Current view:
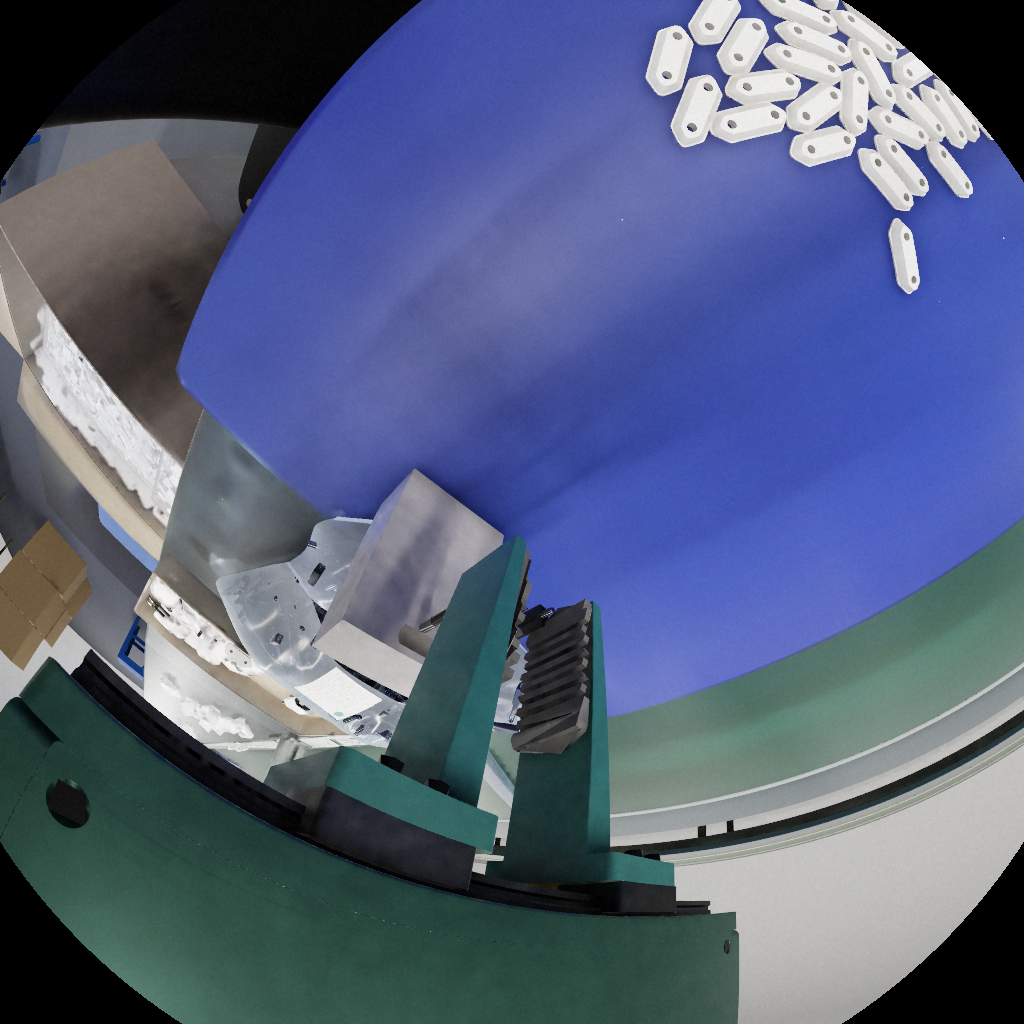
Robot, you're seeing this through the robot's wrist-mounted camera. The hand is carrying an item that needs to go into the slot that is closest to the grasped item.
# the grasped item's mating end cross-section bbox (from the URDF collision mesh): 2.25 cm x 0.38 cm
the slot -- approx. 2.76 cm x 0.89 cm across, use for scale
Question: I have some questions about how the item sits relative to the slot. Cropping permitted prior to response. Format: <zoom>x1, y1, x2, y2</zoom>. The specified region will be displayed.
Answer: <zoom>370, 560, 580, 770</zoom>
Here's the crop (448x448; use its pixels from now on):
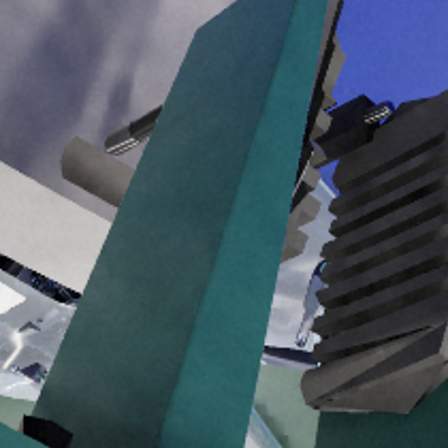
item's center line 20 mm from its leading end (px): (220, 140)
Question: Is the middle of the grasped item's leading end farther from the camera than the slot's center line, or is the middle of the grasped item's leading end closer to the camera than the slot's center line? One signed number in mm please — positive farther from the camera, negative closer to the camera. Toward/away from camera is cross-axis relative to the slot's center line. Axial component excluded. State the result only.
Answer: 3.9
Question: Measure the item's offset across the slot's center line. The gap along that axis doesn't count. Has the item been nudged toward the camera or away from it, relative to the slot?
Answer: Away from it
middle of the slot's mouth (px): (127, 189)
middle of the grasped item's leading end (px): (151, 176)
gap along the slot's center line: 2.8 mm
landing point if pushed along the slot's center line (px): (142, 181)
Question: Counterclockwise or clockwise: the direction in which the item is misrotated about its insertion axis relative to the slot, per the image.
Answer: clockwise
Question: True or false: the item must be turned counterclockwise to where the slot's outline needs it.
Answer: True
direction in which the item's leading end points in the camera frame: [-0.68, 0.51, 0.53]
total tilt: 0.6°
